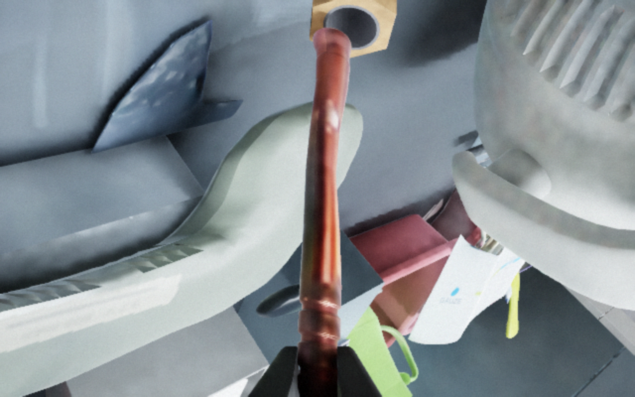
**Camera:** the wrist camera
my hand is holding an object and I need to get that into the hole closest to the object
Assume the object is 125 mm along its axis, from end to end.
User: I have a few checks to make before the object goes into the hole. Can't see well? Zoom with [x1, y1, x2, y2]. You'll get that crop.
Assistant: [180, 0, 420, 240]
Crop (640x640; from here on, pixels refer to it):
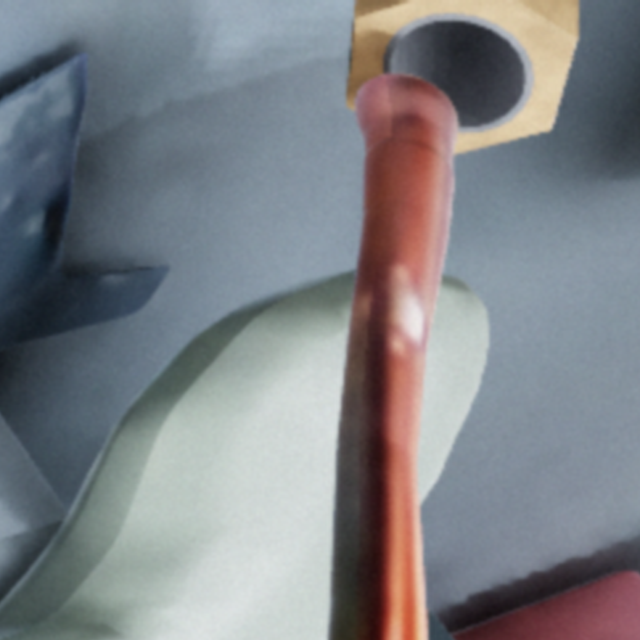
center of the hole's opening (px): [457, 76]

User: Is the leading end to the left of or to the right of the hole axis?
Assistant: left

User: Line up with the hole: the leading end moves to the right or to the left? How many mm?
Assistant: right, 5 mm

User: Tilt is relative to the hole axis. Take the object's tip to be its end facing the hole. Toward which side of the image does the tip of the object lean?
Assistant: Left

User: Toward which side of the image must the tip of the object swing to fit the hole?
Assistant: Right
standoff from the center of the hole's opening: 4 mm
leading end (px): [406, 103]

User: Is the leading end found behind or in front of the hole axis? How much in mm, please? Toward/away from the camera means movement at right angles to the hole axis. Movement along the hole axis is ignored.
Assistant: 0 mm
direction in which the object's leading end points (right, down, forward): [0.05, -0.93, 0.37]

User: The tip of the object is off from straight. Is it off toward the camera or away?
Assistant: toward
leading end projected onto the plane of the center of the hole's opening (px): [408, 75]
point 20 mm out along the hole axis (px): [446, 240]
